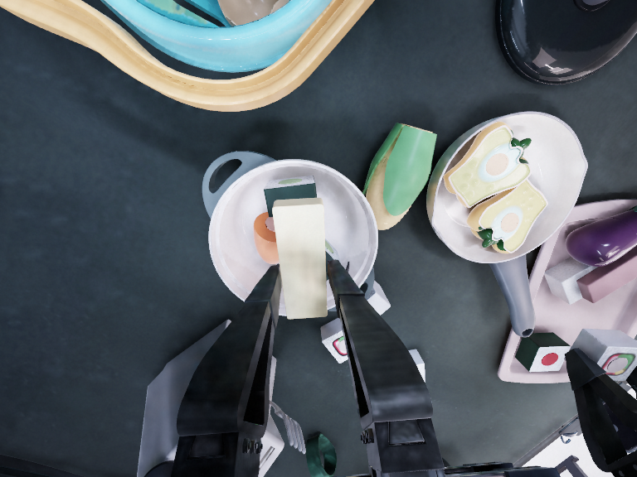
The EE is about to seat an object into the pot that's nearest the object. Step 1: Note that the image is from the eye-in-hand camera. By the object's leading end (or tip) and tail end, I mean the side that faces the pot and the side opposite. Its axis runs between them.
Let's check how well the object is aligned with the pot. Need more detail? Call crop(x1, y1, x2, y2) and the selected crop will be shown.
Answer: crop(140, 30, 450, 340)
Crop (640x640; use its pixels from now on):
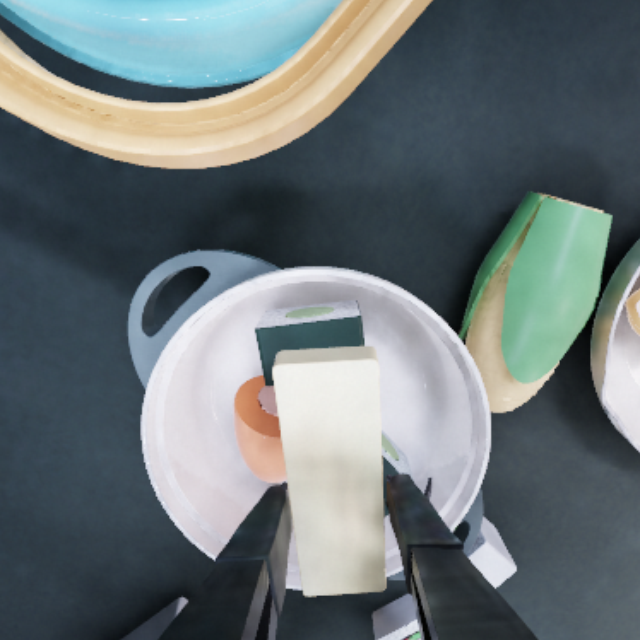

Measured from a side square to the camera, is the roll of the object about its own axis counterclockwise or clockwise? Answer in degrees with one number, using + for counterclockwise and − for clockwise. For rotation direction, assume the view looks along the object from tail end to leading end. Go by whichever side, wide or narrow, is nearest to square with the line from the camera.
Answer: 4

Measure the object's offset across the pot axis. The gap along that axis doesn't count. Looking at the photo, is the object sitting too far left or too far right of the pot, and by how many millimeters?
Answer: Too far right, 4.9 mm

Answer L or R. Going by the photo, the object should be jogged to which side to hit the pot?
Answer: L

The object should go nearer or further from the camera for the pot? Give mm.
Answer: Further, 4.7 mm.

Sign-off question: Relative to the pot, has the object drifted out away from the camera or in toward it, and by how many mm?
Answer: In toward the camera, 4.7 mm

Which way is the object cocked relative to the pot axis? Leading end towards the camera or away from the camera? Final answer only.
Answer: towards

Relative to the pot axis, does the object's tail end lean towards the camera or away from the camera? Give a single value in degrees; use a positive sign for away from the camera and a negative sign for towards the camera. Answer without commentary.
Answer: 7

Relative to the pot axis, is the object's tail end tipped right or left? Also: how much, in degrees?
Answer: left, 1°

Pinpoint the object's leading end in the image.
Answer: [336, 472]

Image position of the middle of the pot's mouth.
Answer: [320, 448]

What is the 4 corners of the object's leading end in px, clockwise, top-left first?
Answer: [275, 350], [376, 344], [384, 568], [304, 574]

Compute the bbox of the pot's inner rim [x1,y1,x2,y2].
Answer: [147, 274, 486, 586]

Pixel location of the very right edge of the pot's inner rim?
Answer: [485, 448]

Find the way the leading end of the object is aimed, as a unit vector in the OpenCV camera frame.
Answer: [-0.05, -0.48, 0.88]

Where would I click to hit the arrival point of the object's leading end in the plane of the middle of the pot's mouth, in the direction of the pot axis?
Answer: [335, 435]
